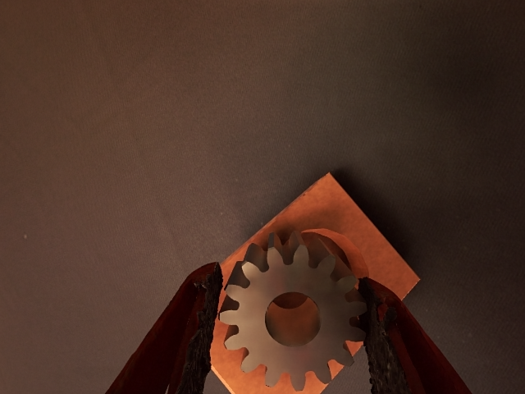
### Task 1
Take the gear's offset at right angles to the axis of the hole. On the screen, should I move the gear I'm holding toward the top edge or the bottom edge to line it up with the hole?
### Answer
top
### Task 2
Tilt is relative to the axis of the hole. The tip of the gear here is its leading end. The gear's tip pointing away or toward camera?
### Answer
away
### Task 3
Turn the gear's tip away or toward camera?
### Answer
toward
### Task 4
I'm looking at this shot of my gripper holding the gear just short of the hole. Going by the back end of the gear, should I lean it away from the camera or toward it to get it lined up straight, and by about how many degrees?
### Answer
Away from the camera, 9°
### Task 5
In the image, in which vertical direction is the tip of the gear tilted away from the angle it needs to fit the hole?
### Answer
Up
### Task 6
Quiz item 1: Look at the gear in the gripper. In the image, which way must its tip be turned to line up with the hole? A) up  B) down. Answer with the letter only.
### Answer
B
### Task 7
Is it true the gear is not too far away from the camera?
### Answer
Yes
